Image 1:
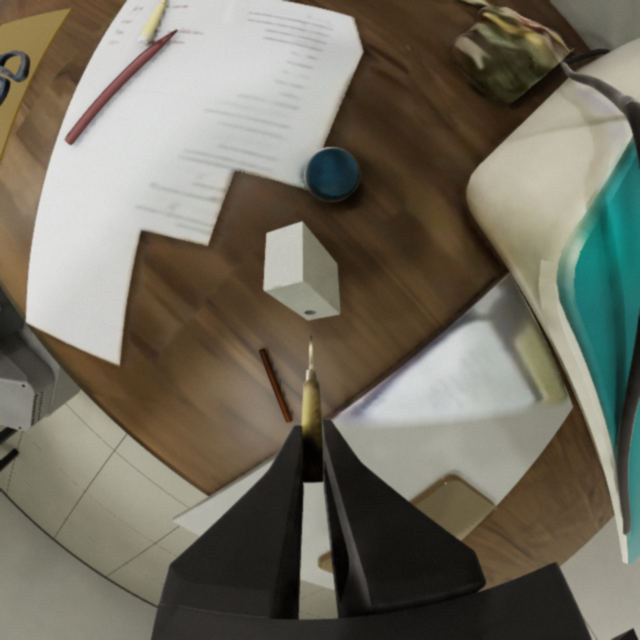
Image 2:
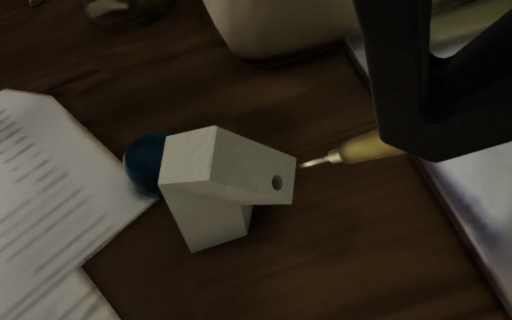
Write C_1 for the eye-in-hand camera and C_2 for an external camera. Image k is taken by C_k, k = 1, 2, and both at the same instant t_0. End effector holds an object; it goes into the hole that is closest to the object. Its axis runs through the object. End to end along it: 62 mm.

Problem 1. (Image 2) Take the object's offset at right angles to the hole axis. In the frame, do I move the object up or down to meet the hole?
down
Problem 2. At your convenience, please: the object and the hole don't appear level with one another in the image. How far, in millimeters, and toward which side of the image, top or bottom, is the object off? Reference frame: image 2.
Toward the top, 4.6 mm
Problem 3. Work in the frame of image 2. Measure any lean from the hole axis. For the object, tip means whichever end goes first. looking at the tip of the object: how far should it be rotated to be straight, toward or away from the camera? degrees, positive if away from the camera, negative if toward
-8.7°
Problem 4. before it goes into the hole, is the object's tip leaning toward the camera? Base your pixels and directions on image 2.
no
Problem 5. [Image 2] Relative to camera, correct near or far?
Far
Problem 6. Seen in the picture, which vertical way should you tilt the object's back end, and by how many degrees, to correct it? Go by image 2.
Down, 7.0°
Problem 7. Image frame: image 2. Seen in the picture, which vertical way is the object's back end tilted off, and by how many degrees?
Up, 7.0°
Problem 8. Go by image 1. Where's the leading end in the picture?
(310, 335)
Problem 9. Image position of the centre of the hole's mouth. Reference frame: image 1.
(310, 312)
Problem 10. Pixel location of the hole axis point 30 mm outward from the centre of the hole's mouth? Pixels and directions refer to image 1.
(311, 376)
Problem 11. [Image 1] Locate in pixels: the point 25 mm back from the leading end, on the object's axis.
(311, 390)
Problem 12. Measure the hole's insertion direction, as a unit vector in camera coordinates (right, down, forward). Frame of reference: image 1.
[-0.03, -0.94, 0.34]
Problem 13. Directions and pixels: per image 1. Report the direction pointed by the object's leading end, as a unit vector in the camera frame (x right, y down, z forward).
[-0.03, -0.85, 0.52]
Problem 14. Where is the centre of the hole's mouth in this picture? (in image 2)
(277, 182)
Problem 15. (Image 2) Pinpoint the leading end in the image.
(295, 167)
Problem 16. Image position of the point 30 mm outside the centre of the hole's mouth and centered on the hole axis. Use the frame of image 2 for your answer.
(350, 178)
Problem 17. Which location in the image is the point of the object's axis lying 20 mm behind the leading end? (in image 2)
(341, 154)
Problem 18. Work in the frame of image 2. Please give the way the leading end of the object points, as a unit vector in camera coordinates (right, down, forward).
[-0.57, 0.20, 0.79]
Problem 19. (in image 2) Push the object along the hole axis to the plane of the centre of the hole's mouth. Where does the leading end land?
(266, 170)
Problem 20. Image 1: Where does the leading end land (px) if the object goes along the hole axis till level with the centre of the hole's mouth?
(310, 307)
